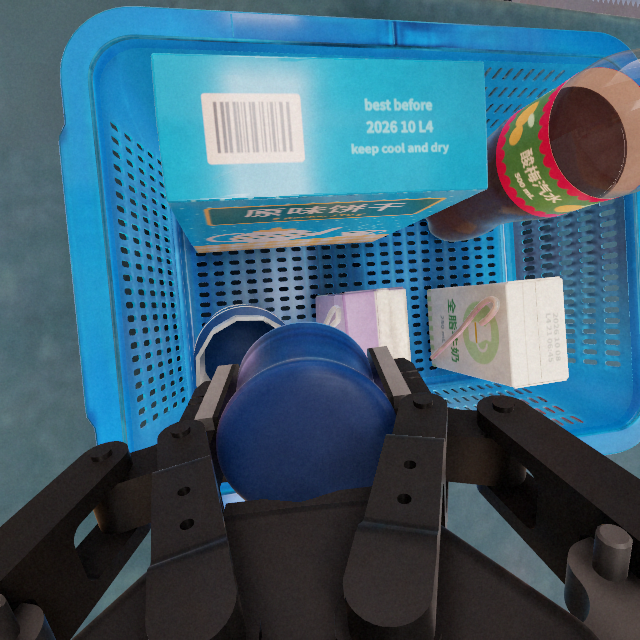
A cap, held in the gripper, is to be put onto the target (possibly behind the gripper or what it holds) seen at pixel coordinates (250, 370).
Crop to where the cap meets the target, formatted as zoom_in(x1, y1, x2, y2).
zoom_in(130, 170, 430, 470)
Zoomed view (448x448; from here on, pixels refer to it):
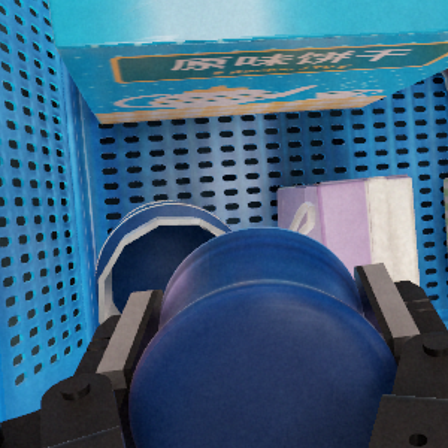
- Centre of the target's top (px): (180, 299)
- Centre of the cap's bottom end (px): (262, 321)
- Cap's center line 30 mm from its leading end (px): (266, 395)
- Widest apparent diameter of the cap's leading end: 202 px
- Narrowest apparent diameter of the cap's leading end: 180 px
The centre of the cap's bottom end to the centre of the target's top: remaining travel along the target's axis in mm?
Unclear when looking along the axis: about 4 to 22 mm. A look from the side would settle it.
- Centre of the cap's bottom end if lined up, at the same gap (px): (183, 308)
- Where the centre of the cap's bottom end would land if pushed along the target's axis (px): (251, 311)
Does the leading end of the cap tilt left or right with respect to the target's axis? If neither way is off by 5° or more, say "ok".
Right
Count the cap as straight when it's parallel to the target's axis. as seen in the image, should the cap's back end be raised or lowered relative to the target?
it should be raised.
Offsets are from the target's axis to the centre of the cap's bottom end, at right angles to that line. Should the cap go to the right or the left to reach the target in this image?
The left
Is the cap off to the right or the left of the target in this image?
The right
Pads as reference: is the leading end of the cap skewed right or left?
Left
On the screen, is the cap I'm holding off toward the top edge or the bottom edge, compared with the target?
bottom
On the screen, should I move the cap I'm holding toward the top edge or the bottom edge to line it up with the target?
top
